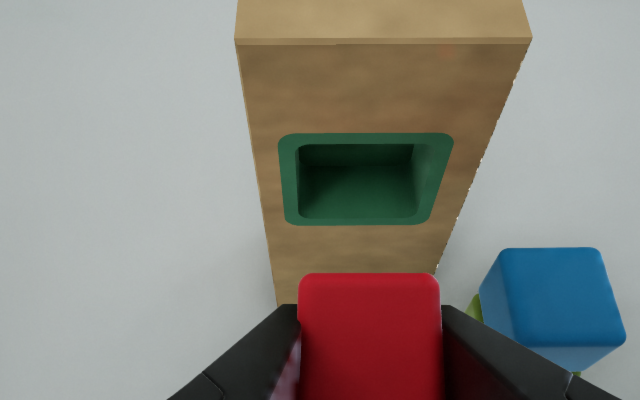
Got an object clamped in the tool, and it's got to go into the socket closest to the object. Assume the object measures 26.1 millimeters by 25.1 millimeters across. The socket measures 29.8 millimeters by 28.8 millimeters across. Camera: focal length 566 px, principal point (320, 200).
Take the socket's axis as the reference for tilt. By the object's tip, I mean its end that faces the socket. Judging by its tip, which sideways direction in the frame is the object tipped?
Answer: Right
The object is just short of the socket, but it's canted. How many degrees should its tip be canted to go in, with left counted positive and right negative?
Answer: +2°
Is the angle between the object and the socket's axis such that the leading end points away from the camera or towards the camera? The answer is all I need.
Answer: Towards
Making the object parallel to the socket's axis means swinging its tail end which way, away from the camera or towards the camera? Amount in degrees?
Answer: Towards, 17°
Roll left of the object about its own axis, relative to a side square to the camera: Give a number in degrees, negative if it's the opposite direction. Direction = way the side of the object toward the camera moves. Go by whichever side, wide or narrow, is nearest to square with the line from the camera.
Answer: -3
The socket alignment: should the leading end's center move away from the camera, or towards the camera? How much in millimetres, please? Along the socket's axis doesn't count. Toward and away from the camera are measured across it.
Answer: Away, 3.4 mm
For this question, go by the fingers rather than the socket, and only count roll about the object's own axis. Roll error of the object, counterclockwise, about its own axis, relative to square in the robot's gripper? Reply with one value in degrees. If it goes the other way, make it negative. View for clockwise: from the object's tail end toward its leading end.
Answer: 2
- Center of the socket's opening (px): (361, 184)
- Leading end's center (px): (365, 280)
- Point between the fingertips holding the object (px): (353, 330)
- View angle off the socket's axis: 57°
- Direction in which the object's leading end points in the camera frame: [0.00, -0.96, 0.26]
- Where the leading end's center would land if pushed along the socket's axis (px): (359, 176)
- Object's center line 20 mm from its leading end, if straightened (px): (371, 384)
